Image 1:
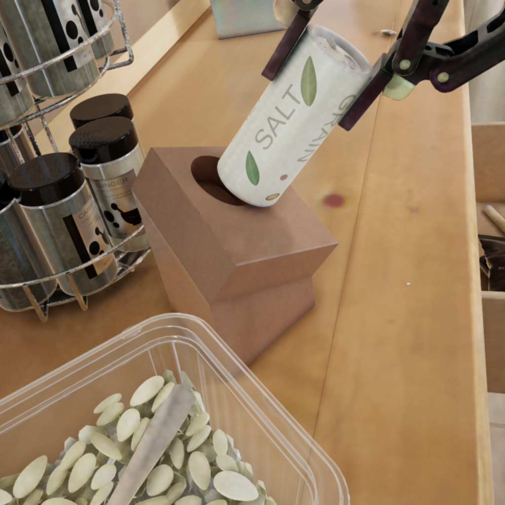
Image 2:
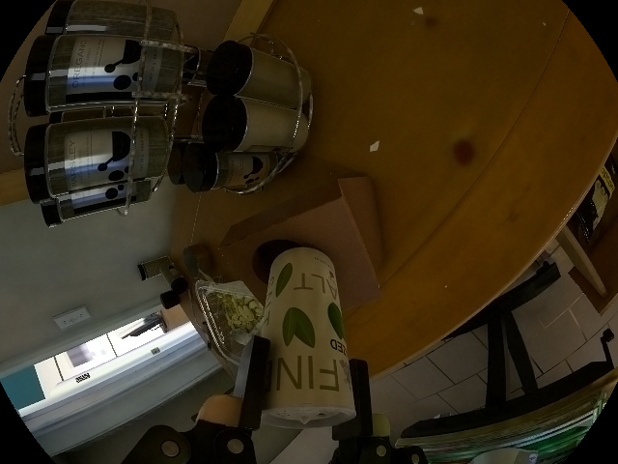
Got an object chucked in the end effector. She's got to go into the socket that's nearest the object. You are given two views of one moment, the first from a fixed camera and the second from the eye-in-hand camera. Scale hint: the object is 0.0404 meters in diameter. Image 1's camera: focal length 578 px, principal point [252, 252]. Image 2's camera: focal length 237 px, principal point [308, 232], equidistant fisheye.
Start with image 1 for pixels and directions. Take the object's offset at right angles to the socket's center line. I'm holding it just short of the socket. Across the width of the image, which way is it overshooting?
To the right.

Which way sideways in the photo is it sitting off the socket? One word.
right

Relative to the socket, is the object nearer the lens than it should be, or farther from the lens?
Farther

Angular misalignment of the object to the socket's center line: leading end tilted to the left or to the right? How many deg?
left, 3°

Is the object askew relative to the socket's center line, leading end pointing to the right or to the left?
left

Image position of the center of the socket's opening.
[224, 180]

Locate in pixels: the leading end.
[246, 182]

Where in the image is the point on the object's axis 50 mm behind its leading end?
[294, 115]

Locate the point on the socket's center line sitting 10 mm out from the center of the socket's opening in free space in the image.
[232, 166]

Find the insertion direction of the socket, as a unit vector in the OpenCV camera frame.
[-0.47, 0.66, 0.59]

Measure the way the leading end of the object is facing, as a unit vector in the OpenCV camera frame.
[-0.51, 0.63, 0.58]

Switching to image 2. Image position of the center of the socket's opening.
[282, 266]

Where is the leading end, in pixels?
[302, 271]

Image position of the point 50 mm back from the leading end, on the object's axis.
[303, 338]

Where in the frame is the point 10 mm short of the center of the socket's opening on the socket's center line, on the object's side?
[281, 276]

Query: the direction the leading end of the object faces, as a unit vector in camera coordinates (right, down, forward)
[-0.03, -0.52, 0.85]

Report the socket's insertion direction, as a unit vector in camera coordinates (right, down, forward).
[0.02, -0.51, 0.86]

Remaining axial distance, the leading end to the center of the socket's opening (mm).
3 mm

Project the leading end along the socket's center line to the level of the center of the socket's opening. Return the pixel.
[302, 268]

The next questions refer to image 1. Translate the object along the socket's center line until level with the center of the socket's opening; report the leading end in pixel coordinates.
[244, 186]

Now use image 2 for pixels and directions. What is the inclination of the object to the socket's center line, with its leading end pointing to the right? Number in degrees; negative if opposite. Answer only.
-3

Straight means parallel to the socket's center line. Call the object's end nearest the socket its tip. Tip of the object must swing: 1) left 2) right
2
